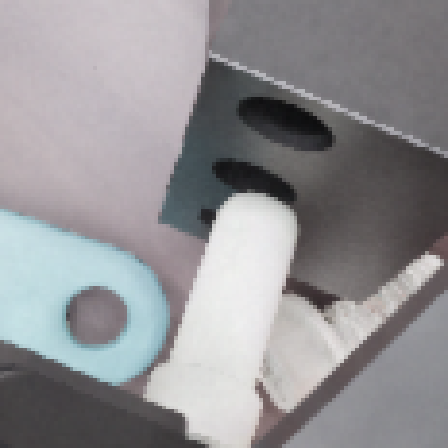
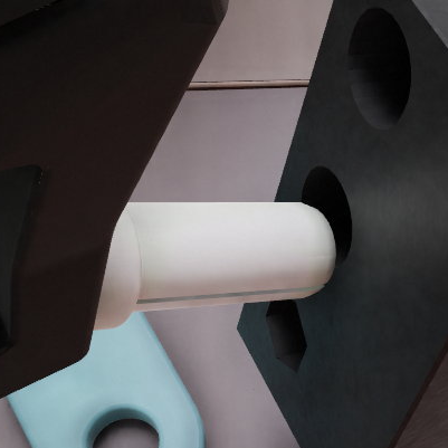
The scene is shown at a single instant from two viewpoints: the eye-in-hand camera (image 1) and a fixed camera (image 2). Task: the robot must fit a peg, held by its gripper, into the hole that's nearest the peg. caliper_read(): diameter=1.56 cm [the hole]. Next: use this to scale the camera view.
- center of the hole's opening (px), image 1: (254, 182)
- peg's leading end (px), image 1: (262, 210)
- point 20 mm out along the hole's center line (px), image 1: (213, 285)
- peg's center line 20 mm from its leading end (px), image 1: (232, 307)
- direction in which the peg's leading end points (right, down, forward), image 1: [0.29, -0.79, 0.53]
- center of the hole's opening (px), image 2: (325, 217)
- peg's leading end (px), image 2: (312, 249)
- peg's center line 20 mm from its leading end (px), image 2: (205, 254)
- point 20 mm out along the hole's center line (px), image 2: (208, 236)
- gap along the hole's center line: 3.1 mm
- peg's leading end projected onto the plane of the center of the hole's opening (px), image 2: (329, 246)
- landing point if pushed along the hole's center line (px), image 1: (268, 195)
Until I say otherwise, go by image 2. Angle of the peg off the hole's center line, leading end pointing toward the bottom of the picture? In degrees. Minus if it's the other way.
6
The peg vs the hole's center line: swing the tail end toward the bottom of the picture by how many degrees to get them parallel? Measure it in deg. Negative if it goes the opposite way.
6
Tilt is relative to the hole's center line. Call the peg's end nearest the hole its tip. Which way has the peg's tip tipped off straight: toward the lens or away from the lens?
Away from the lens, by 12°.
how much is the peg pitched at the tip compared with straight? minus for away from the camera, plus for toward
-12°
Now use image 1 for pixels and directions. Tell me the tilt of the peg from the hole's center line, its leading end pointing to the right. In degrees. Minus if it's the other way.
-4
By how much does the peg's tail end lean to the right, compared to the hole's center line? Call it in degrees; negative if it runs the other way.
4
